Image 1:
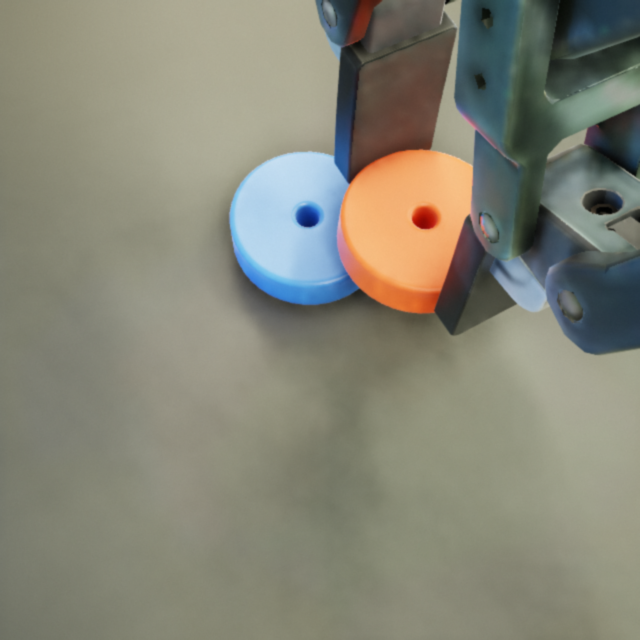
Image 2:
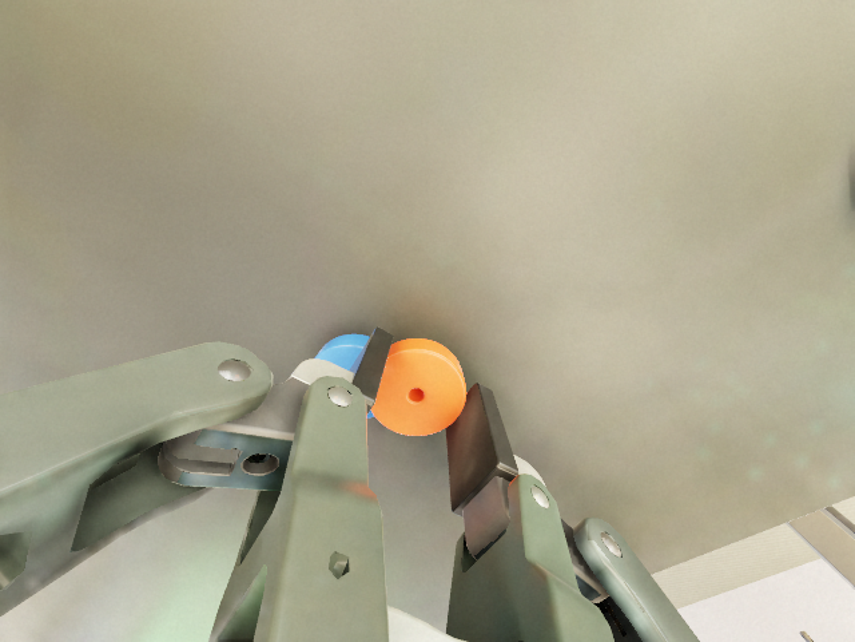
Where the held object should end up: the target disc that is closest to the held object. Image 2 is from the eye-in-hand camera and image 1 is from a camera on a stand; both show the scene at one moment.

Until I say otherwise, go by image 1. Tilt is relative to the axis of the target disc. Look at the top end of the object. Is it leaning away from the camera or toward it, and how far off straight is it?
Away from the camera, 2 degrees
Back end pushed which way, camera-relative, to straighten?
Toward the camera.
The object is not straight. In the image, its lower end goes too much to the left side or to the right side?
left
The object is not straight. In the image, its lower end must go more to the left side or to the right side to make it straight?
right
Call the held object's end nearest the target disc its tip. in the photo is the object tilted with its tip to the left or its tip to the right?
left
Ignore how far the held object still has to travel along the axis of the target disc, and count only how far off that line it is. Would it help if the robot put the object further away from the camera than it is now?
Yes
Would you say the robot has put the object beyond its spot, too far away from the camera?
No
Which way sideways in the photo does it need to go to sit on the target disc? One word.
left
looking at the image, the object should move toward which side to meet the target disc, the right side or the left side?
the left side
